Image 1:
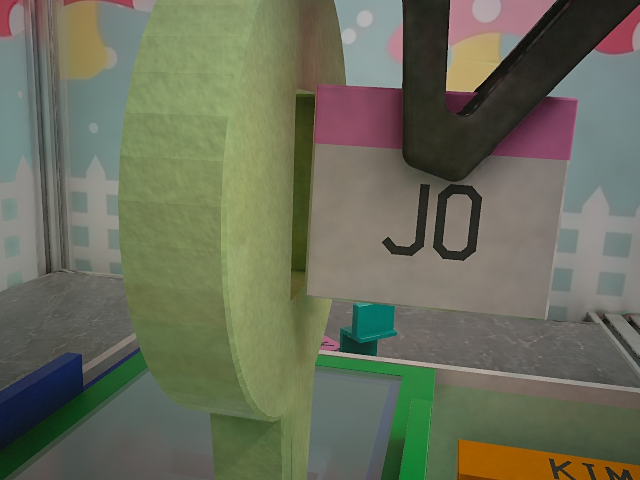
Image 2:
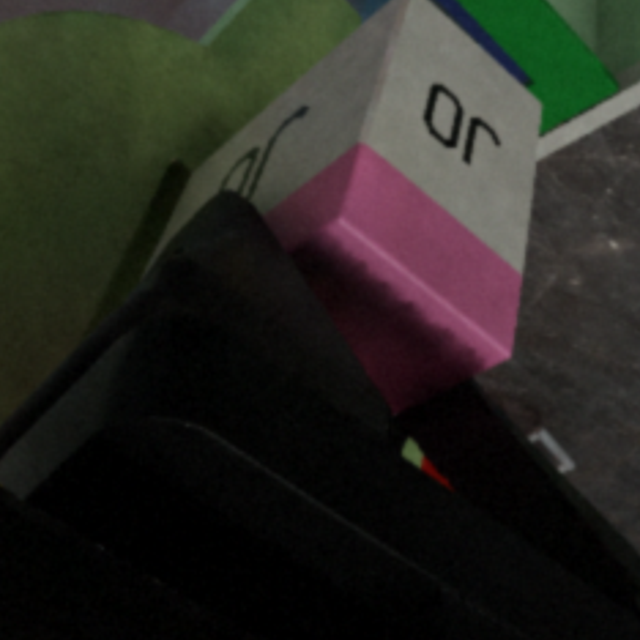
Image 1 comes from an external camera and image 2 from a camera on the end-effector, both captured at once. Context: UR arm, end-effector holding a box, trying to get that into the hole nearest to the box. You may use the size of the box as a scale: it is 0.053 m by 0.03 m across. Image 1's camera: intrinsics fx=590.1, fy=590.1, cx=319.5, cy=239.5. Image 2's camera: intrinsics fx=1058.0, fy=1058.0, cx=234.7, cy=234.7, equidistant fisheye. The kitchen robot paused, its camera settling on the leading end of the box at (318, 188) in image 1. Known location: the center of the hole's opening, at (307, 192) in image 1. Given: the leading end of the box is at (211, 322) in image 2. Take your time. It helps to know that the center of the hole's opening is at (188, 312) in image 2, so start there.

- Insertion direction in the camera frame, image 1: [-0.97, -0.08, 0.21]

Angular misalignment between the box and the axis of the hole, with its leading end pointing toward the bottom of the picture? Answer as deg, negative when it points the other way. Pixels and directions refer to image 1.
-1

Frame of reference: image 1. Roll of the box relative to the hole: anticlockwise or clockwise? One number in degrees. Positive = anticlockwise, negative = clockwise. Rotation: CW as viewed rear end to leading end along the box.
0
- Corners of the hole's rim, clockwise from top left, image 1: (295, 88), (323, 94), (317, 272), (290, 301)

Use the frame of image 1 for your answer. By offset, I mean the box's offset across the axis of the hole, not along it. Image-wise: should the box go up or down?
Down

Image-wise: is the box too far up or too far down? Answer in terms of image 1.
Too far up
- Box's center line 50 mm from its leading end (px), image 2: (410, 185)
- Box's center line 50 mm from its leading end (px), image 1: (508, 202)
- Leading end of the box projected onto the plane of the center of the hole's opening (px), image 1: (305, 187)

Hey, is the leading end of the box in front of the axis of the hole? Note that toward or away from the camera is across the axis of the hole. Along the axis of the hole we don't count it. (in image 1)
Yes
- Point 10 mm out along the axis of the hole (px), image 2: (224, 292)
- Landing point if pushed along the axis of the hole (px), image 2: (198, 329)
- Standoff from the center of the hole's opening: 4 mm
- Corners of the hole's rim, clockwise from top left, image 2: (173, 155), (291, 256), (207, 487), (59, 382)
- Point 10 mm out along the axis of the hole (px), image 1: (343, 194)

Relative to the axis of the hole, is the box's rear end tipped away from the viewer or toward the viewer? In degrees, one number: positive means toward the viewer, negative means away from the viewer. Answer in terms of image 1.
-4

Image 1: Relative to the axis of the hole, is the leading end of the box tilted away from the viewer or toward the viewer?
Toward

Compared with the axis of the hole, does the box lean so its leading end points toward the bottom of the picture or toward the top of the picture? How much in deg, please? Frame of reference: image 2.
Down, 4°

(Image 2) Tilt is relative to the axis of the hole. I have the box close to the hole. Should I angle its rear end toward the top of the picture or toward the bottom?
Bottom
